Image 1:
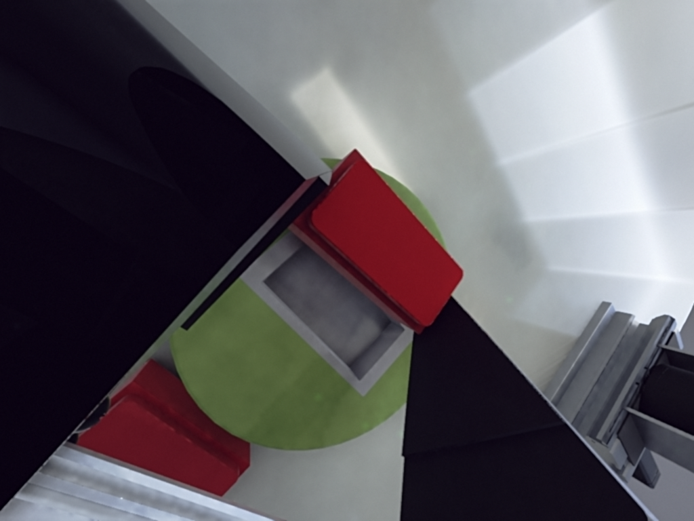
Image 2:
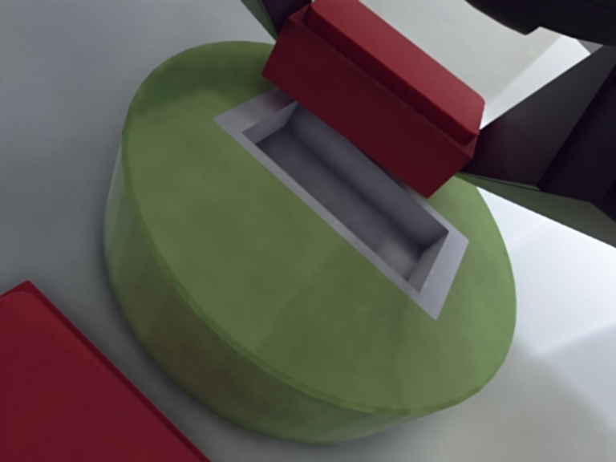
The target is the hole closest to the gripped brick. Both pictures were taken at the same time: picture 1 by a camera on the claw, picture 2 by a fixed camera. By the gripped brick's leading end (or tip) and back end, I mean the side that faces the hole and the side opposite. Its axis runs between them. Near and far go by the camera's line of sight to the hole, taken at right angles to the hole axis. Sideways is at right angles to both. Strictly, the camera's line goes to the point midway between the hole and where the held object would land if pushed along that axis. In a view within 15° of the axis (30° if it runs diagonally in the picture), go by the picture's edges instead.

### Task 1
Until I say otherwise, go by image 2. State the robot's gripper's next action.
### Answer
Twist the gripped brick 8 degrees clockwise, as seen from its back end. Shift the gripped brick 12 mm right and 26 mm toward the camera. Then push it straight in.
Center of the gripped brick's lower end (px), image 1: (367, 247)
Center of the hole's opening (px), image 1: (342, 309)
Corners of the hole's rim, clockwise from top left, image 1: (260, 282), (322, 227), (405, 329), (359, 381)
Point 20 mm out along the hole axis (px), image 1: (361, 324)
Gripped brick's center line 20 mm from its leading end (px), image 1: (392, 249)
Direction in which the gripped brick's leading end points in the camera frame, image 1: [-0.36, -0.09, 0.93]
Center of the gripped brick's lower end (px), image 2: (360, 116)
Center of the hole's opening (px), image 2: (354, 186)
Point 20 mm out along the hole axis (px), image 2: (395, 139)
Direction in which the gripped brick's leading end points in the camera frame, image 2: [-0.45, 0.54, 0.71]
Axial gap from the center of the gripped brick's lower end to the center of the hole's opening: 4 mm
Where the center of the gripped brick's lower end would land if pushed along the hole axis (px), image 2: (353, 126)
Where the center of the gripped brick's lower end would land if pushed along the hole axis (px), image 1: (362, 247)
